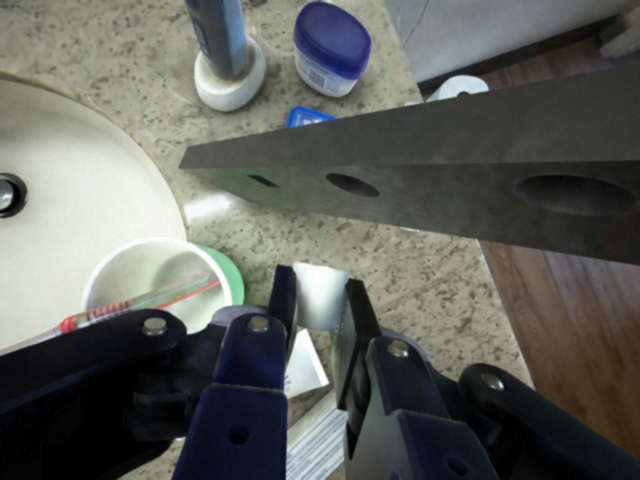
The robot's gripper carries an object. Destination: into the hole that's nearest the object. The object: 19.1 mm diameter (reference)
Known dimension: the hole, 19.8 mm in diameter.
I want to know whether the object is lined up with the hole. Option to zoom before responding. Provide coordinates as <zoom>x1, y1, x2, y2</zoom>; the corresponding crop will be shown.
<zoom>210, 130, 440, 360</zoom>
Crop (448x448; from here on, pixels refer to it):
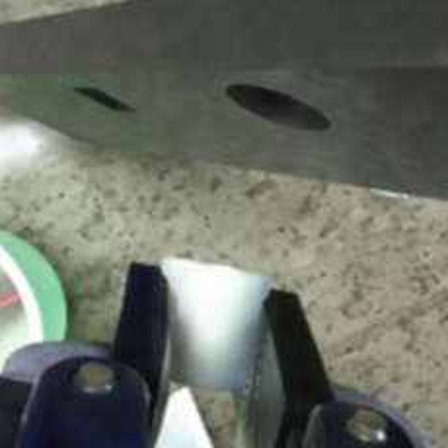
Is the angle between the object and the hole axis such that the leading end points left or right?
left
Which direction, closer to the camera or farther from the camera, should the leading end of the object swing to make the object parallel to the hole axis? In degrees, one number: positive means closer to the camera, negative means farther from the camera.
1
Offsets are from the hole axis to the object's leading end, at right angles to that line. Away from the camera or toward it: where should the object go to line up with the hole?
Away from it
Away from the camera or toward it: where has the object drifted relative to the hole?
Toward it
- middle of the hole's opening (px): (277, 108)
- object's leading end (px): (217, 266)
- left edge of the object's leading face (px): (162, 256)
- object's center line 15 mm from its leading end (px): (201, 355)
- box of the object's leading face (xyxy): [162, 256, 272, 277]
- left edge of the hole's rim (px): (224, 89)
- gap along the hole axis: 29.9 mm
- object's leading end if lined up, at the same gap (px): (217, 267)
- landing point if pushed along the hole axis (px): (278, 105)
